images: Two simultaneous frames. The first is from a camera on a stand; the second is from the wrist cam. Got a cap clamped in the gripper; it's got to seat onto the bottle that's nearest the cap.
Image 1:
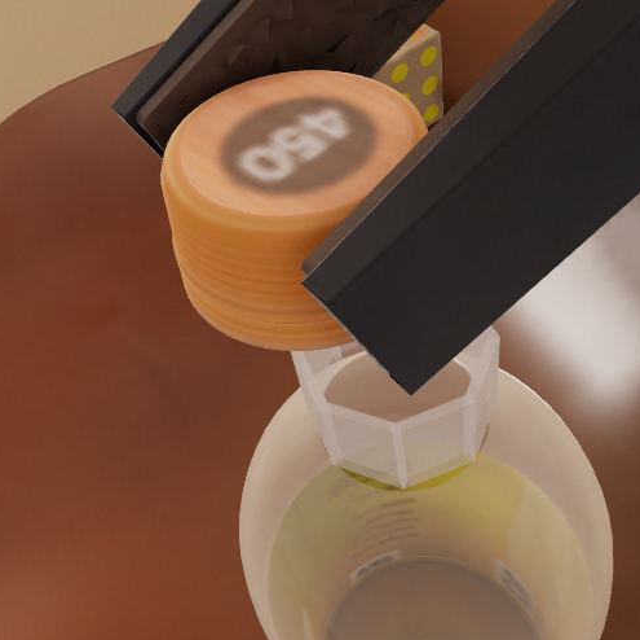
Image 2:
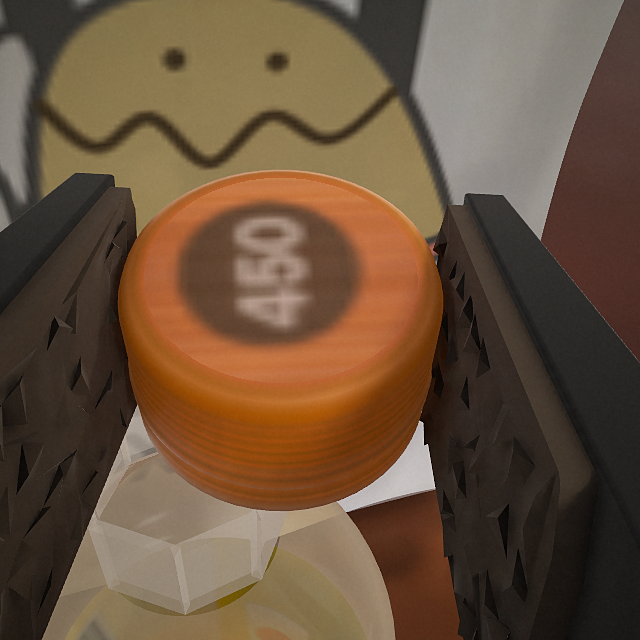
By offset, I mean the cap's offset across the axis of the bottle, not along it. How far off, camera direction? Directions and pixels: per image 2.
1.6 mm too far from the camera.
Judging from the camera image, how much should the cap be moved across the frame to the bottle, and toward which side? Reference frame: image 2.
12.4 mm toward the left
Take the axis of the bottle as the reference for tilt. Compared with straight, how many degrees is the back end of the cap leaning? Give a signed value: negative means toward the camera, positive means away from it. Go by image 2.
-5°
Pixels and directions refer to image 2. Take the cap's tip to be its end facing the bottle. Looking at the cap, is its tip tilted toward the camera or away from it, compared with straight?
away
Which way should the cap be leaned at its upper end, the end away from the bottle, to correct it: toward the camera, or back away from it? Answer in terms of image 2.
Back away from it
